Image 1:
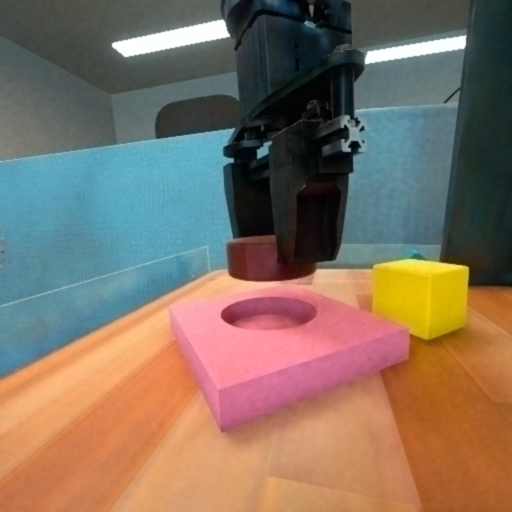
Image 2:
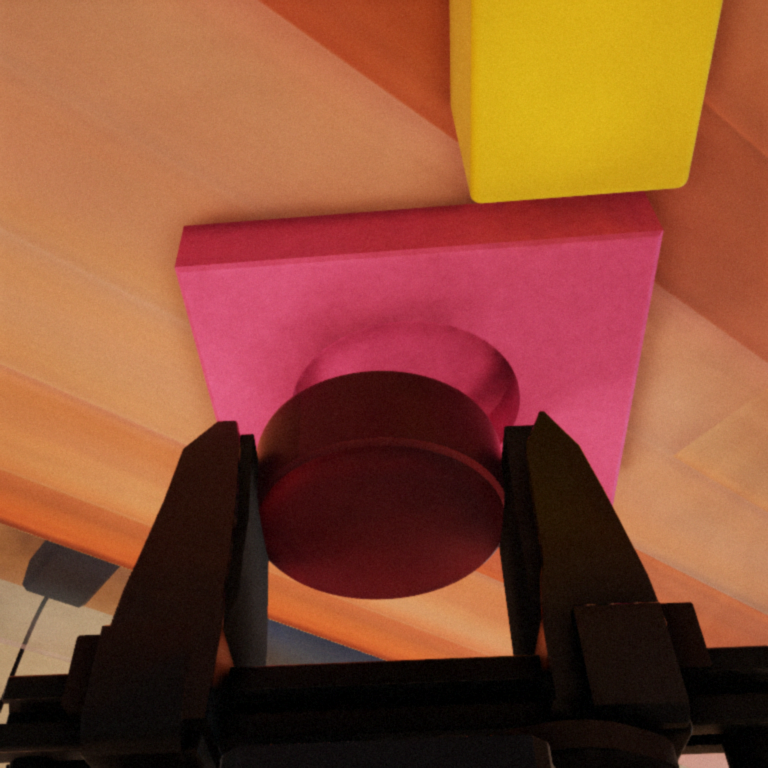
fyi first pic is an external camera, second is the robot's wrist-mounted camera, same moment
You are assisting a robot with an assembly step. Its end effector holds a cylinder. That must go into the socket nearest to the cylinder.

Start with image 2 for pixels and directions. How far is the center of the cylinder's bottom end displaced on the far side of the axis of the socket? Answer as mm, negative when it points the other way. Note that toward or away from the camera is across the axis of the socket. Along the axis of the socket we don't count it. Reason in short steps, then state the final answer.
Image 2: leading end at (378, 454), socket at (406, 410)
Image 1: leading end at (272, 272), socket at (268, 310)
Let g be the gap along the axis, d the offset away from image 2's camera, and s the offset to the right in image 2
s ≈ -5.6 mm
In image 2 it looks 7.3 mm out along the axis: 0.7 g + 0.71 d + 0.02 s = 7.3
In image 1 it looks 17.9 mm out along the axis: 0.94 g - 0.16 d - 0.3 s = 17.9
Solving: g = 16.3 mm, d = -5.6 mm
Final answer: -5.6

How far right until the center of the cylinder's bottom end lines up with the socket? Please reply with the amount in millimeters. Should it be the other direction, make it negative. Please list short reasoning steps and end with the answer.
Leading end at (378, 454), socket at (406, 410)
Gap along the axis ≈ 16.3 mm
Pushed straight in, it lands at (375, 390)
Its miss has a component of 29.3 px left
Scale that way ≈ 5.24 px/mm
Offset = 29.3 / 5.24 = 5.6 mm
Final answer: 5.6
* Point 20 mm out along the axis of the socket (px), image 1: (266, 268)
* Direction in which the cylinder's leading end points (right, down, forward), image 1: [0.06, 0.99, 0.14]
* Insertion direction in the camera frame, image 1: [0.05, 0.99, 0.15]
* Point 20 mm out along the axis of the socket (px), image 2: (412, 489)
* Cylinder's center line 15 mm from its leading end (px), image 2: (381, 523)
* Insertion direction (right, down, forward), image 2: [-0.04, -0.68, 0.73]
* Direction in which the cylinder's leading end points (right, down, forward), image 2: [-0.03, -0.68, 0.73]
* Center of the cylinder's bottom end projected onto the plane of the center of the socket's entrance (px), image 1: (273, 305)
